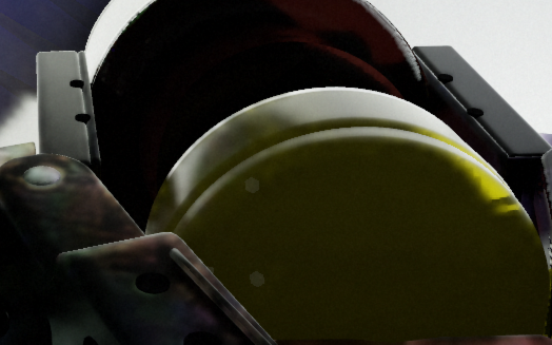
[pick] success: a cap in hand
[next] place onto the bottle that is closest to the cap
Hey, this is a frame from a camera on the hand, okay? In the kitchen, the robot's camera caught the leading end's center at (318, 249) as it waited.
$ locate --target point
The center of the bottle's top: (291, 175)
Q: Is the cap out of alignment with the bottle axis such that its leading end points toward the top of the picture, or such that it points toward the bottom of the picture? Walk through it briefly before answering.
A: Leading end at (318, 249)
10 mm back along its center line: (343, 300)
If it were straight, that would be at (339, 275)
The difference has a component of 26.0 px toward the bottom of the picture
At about 9.53 px/mm, that's 26.0 / 9.53 = 2.7 mm
Its rear end leans asin(2.7 / 10) = 16° that way, so its leading end points toward the top of the picture
Final answer: up
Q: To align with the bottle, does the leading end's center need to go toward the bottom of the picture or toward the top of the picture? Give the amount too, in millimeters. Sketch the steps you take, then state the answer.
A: Leading end at (318, 249), bottle at (291, 175)
Gap along the axis ≈ 8.5 mm
Pushed straight on, it lands at (303, 230)
Its miss has a component of 54.4 px toward the bottom of the picture
Scale that way ≈ 8.26 px/mm
Offset = 54.4 / 8.26 = 6.6 mm
Final answer: 6.6 mm up
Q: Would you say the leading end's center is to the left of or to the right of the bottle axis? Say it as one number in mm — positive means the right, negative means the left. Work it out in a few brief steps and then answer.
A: Leading end at (318, 249), bottle at (291, 175)
Gap along the axis ≈ 8.5 mm
Pushed straight on, it lands at (303, 230)
Its miss has a component of 12.9 px to the right
Scale that way ≈ 8.44 px/mm
Offset = 12.9 / 8.44 = 1.5 mm
Final answer: 1.5
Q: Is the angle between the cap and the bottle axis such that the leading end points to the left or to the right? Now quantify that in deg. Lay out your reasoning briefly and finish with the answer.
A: Leading end at (318, 249)
10 mm back along its center line: (343, 300)
If it were straight, that would be at (339, 275)
The difference has a component of 5.2 px to the right
At about 9.79 px/mm, that's 5.2 / 9.79 = 0.5 mm
Its rear end leans asin(0.5 / 10) = 3° that way, so its leading end points to the left
Final answer: 3° left
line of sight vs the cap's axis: 34°
